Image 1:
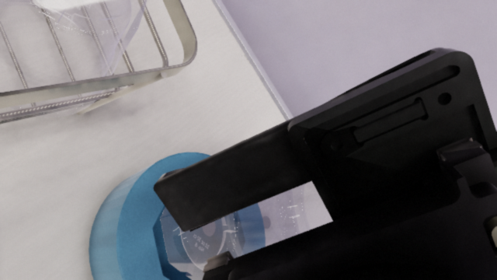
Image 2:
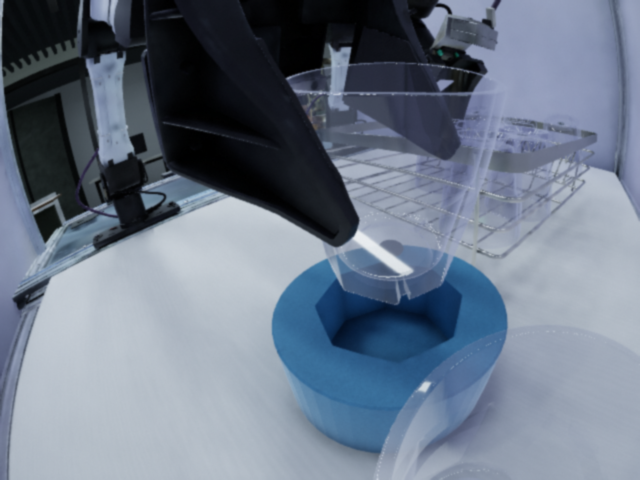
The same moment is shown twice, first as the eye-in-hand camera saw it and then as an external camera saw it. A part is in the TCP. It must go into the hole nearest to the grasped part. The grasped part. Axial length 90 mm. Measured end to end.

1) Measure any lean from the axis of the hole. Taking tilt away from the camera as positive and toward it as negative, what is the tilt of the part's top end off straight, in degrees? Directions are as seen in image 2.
-13°

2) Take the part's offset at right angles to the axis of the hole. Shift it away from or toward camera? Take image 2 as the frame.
Toward

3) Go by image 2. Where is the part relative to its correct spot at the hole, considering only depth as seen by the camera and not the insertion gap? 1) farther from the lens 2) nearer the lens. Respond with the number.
1

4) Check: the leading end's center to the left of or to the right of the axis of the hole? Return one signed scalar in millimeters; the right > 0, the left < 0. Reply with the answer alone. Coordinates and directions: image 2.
-0.4

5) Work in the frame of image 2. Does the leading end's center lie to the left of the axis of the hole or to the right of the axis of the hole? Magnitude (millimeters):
left, 0.4 mm

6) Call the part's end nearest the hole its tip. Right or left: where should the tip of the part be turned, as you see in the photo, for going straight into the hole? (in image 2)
right

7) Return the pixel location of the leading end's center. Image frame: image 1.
(199, 227)

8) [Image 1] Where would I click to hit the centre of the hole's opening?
(203, 235)

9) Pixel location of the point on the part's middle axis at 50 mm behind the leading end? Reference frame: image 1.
(264, 217)

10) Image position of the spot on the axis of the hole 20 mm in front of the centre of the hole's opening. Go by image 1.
(220, 232)

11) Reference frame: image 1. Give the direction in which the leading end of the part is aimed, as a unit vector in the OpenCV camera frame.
[-0.81, 0.26, 0.52]

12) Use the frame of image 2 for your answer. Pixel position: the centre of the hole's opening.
(389, 302)

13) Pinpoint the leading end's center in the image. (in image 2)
(388, 254)

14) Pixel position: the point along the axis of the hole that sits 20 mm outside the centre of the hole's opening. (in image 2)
(389, 270)

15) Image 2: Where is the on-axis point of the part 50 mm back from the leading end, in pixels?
(391, 167)

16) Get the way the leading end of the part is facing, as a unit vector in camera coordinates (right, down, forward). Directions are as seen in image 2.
[0.12, 0.75, 0.65]

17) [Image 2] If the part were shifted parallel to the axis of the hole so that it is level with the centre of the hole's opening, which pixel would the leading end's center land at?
(389, 283)

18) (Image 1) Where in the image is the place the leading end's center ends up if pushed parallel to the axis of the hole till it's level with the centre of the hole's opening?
(184, 230)

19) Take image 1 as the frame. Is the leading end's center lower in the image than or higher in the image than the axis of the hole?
higher

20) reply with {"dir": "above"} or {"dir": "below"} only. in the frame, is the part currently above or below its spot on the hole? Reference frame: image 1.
{"dir": "above"}
